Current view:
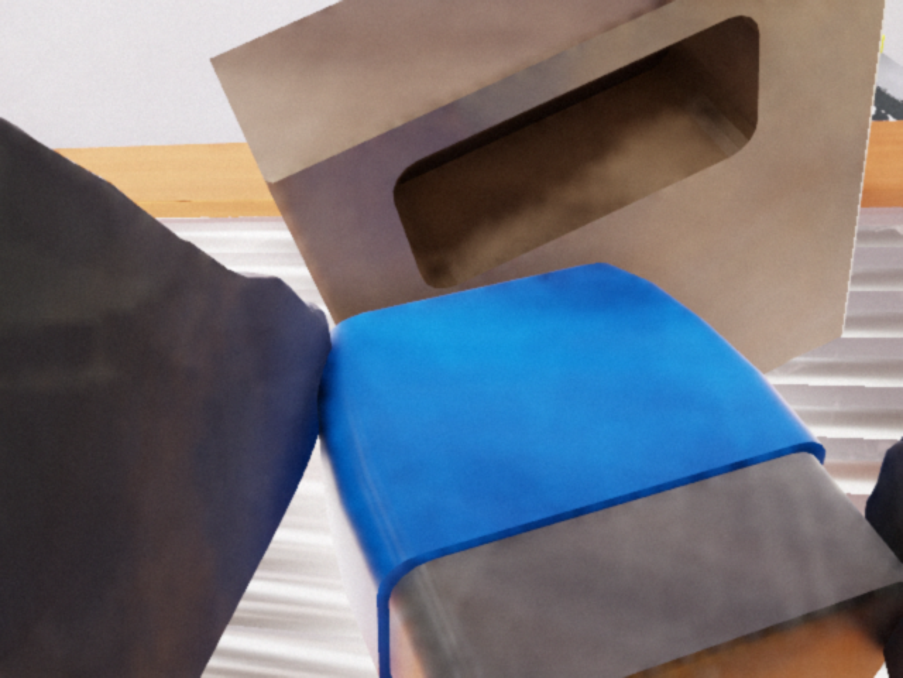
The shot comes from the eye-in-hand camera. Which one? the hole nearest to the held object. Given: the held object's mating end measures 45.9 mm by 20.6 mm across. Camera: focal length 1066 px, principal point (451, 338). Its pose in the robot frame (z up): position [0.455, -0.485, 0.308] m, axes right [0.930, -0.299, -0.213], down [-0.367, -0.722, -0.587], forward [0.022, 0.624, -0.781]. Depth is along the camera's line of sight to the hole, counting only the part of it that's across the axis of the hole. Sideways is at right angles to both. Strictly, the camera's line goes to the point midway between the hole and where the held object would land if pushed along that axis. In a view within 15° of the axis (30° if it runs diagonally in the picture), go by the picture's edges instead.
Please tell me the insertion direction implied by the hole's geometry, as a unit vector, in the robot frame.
[-0.09, 1.00, 0.00]

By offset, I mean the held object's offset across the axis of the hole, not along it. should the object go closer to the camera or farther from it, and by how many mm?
closer to the camera, 4 mm

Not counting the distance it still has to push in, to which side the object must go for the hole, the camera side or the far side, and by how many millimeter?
To the camera side, 4 mm.

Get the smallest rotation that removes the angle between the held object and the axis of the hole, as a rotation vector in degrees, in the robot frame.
[6, 1, 0]

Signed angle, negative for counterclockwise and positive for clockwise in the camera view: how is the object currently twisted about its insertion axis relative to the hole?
17°

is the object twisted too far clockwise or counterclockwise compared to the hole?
clockwise

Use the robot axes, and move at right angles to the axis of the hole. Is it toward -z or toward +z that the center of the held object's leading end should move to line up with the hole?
+z

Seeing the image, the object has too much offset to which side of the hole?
The left

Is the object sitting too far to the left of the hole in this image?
Yes

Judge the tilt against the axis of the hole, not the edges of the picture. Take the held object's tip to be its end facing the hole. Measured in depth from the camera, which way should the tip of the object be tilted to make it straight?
Toward the camera

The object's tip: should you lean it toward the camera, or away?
toward

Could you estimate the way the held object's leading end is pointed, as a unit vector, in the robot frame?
[-0.09, 0.99, -0.10]

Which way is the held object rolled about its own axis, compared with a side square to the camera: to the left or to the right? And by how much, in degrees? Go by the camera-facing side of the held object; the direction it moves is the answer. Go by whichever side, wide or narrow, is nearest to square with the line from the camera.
right, 25°

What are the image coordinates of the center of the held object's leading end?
(470, 338)

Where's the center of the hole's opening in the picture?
(586, 158)

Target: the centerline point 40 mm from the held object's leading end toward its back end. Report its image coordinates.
(631, 606)

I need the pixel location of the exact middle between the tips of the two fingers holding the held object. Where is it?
(609, 346)

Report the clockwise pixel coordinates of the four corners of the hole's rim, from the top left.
(384, 175), (760, 3), (757, 144), (428, 298)

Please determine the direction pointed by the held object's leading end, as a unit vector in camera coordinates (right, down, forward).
[-0.36, -0.62, 0.70]

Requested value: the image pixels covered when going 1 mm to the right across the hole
8.5

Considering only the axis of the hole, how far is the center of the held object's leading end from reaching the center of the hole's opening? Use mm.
10 mm

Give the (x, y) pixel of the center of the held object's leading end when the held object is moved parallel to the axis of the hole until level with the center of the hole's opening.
(439, 283)

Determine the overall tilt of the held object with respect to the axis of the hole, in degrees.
6°
